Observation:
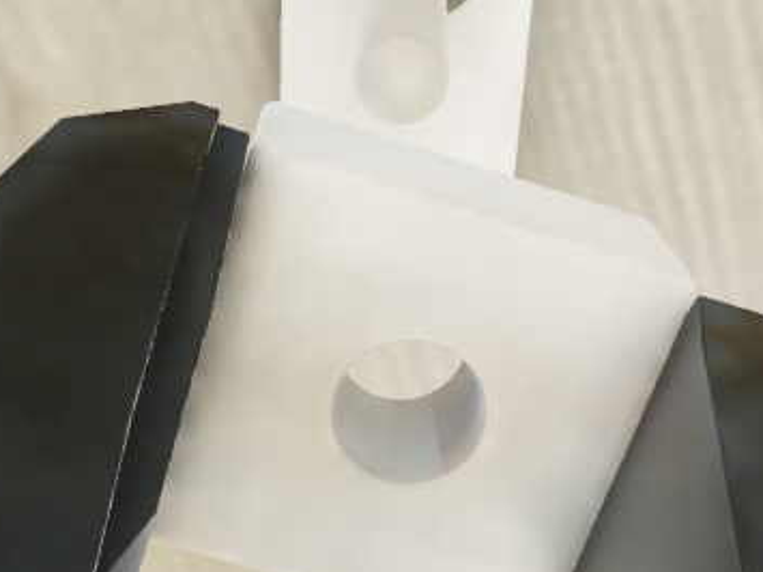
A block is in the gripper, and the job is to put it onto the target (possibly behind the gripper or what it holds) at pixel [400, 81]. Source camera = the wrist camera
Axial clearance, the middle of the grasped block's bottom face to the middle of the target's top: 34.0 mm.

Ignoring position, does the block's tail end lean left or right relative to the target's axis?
right

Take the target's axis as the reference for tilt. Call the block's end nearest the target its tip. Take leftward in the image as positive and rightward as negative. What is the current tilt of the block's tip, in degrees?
2.5°

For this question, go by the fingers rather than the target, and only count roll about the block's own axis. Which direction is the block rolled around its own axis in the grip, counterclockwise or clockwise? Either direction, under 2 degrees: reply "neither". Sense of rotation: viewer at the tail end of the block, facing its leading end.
neither

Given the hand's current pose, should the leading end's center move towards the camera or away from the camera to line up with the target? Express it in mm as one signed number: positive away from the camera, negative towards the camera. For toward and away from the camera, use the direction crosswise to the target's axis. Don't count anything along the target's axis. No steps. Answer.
-7.1

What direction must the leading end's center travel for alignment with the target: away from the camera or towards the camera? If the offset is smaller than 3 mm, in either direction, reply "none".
towards

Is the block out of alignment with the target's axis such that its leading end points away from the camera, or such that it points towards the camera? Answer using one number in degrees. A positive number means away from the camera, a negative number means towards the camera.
12.3
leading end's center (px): [402, 337]
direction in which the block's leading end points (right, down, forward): [-0.05, -0.35, 0.94]
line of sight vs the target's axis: 21.9 degrees
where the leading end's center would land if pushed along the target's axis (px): [407, 150]
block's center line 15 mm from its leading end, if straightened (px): [399, 456]
